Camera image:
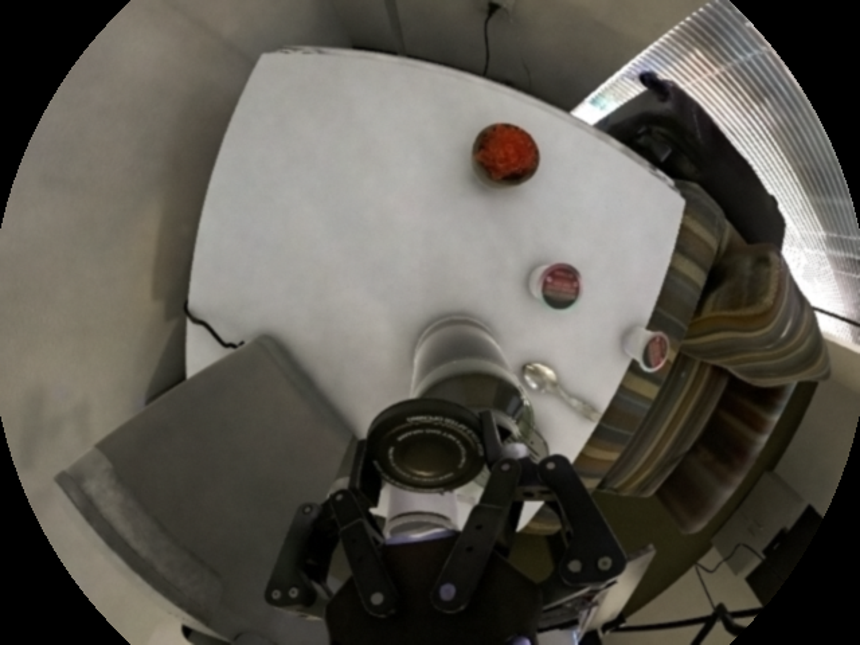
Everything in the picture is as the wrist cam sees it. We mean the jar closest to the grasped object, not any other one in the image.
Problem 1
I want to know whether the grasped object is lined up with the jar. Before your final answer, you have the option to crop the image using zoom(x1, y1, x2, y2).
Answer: zoom(270, 270, 570, 570)
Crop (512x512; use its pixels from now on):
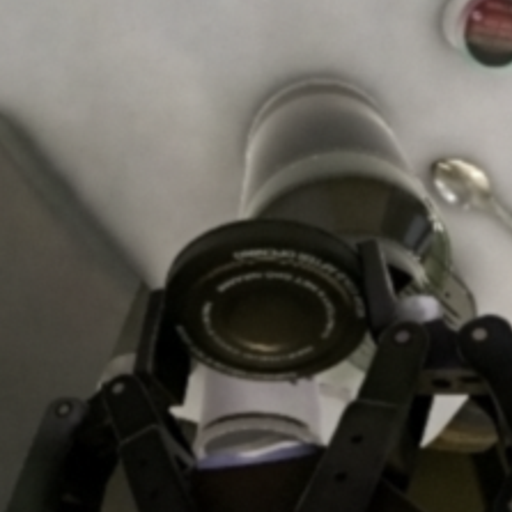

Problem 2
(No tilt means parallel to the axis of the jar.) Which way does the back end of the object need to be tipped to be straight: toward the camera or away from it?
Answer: The back end needs to be tipped toward the camera.

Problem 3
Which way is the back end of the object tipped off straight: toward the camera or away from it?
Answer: The back end is tipped away from the camera.

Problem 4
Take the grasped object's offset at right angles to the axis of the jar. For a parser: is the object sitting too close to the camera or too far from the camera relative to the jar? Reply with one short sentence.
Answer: It is too close to the camera.

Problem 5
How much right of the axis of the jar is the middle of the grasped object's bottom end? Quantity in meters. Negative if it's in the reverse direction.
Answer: -0.0272

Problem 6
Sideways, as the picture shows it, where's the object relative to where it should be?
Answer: Too far left

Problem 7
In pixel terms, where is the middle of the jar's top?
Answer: (352, 325)

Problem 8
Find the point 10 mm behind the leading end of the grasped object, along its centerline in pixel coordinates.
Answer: (268, 322)

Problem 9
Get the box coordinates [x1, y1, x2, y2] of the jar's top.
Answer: [265, 254, 436, 382]

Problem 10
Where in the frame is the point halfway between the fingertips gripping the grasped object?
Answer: (268, 273)

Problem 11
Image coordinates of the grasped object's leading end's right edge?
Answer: (373, 291)

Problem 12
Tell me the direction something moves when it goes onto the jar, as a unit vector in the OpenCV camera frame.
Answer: [0.02, -0.26, 0.97]

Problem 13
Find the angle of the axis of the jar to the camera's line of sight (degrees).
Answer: 42

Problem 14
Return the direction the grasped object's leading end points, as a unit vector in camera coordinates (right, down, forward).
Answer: [0.01, -0.36, 0.93]

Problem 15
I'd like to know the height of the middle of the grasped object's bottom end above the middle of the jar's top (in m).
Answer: 0.0051

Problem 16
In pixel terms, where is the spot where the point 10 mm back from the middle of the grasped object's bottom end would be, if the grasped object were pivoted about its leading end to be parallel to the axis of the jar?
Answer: (268, 319)

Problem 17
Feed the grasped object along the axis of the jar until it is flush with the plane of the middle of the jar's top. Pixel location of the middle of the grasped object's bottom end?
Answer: (269, 291)
